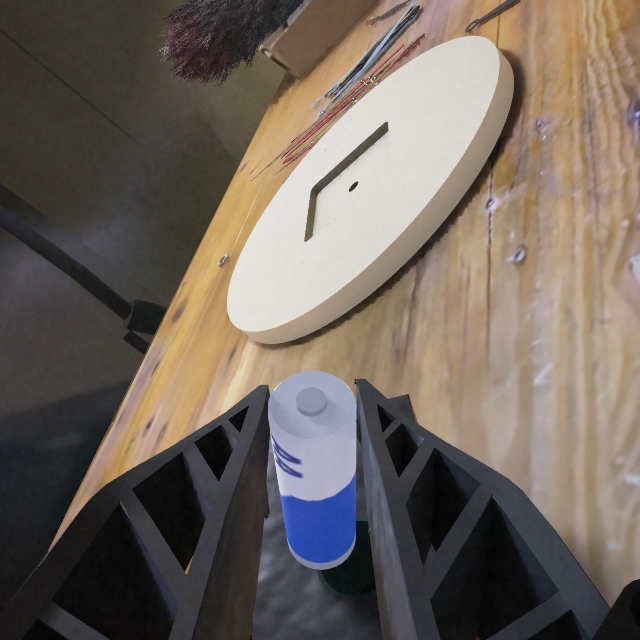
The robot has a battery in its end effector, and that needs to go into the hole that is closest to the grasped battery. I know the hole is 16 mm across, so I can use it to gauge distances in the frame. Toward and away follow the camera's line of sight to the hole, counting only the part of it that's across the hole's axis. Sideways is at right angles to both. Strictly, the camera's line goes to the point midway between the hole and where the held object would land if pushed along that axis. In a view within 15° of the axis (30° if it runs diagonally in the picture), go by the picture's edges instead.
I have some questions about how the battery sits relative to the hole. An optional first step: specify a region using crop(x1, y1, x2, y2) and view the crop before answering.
crop(150, 370, 420, 640)
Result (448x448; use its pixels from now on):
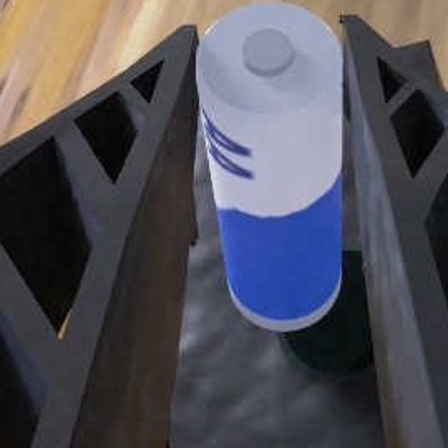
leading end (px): [284, 279]
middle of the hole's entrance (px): [342, 309]
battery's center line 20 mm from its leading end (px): [279, 202]
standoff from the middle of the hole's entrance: 2 mm
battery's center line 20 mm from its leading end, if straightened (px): [236, 203]
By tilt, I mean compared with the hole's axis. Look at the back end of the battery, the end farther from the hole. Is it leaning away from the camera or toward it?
Toward it
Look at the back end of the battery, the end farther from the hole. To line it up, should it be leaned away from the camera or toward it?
Away
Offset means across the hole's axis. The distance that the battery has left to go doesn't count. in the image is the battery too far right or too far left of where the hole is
too far left
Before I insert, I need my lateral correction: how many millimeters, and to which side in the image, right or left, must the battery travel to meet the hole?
4 mm, right
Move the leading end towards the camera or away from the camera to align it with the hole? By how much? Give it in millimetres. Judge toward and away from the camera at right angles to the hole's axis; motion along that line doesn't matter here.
7 mm towards
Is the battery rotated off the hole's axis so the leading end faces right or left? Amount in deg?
12.2 deg left
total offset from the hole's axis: 8 mm
